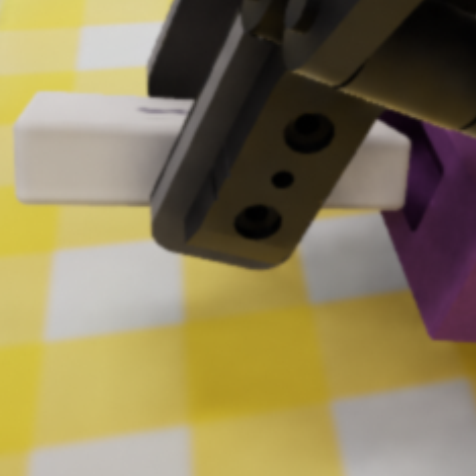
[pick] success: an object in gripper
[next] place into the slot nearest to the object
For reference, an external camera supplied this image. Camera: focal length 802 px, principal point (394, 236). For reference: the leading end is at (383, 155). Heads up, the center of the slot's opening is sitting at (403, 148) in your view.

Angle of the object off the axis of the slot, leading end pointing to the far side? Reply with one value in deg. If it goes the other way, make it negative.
-6
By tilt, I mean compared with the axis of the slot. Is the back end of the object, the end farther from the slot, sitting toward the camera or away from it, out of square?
Away from it
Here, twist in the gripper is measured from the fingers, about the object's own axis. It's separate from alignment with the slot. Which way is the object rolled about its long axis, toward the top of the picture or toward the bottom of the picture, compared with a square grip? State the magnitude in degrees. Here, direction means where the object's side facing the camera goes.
25 degrees up
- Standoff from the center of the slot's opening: 0.30 cm
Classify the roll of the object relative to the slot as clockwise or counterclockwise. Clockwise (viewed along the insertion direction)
Counterclockwise
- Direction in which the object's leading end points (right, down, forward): [0.95, 0.00, 0.32]
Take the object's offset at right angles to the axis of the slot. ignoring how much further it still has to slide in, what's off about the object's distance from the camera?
it's too far
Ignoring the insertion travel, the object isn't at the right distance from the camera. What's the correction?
Bring it closer to the camera.
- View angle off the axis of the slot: 65 degrees
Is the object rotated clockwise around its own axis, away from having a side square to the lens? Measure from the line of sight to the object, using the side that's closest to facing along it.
Yes
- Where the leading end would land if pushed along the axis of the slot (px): (398, 158)
